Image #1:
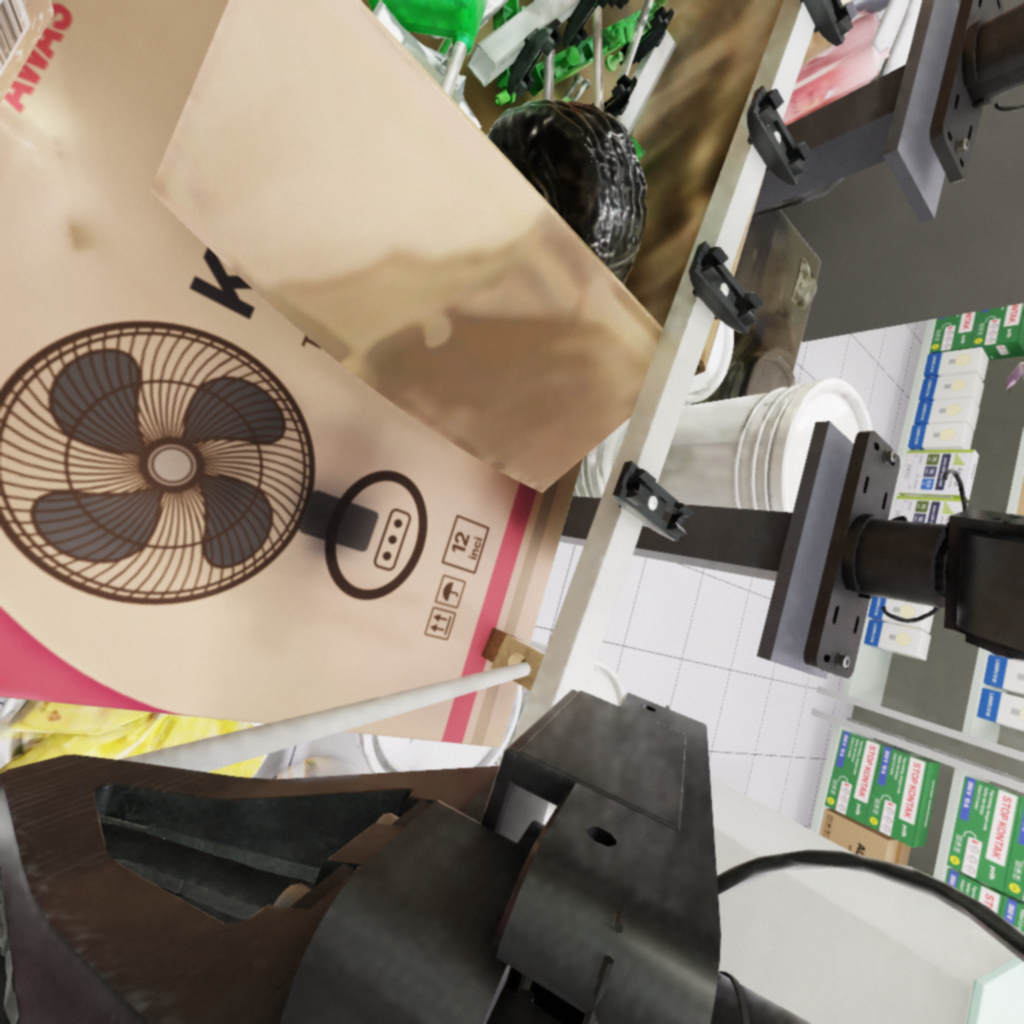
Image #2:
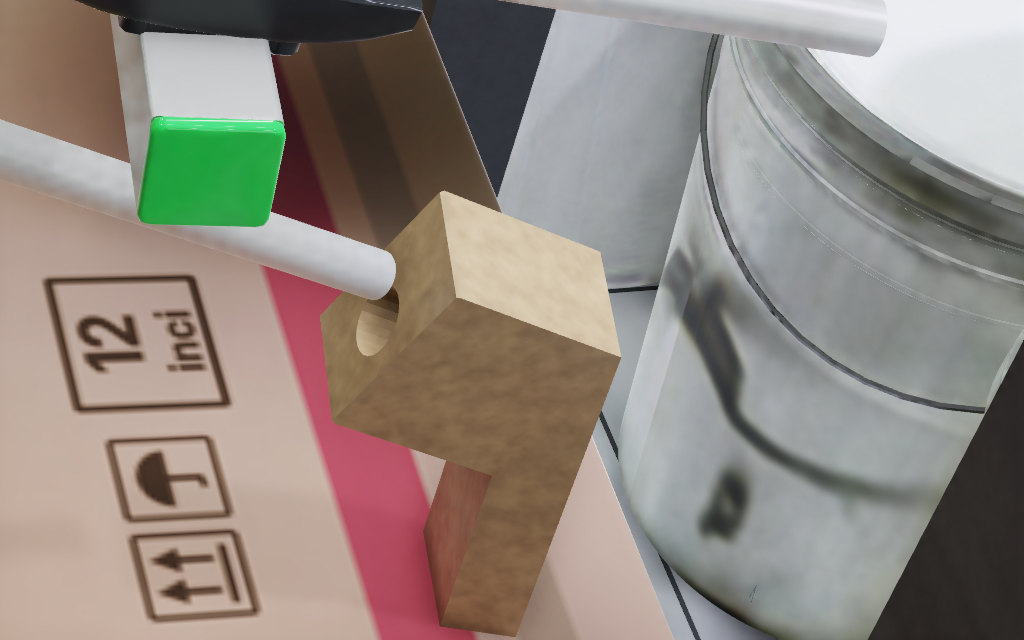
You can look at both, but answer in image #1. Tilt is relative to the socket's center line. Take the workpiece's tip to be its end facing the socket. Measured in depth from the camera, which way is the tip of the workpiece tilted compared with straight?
Away from the camera

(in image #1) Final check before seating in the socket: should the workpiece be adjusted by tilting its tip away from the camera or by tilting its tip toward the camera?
It should be adjusted by tilting its tip 6° toward the camera.

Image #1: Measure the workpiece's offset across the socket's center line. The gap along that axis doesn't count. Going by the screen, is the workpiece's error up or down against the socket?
The error is down on the screen.

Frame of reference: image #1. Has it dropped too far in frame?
Yes

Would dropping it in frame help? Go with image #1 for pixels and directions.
No

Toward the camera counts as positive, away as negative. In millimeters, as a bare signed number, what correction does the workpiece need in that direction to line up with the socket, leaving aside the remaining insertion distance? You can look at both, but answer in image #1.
-8.3

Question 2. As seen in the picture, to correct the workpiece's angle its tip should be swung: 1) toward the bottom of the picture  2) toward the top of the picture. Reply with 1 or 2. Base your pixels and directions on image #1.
1

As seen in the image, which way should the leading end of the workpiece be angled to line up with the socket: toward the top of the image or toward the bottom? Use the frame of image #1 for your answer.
bottom

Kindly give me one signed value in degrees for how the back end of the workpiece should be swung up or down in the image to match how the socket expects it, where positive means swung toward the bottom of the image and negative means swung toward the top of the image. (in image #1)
-12°
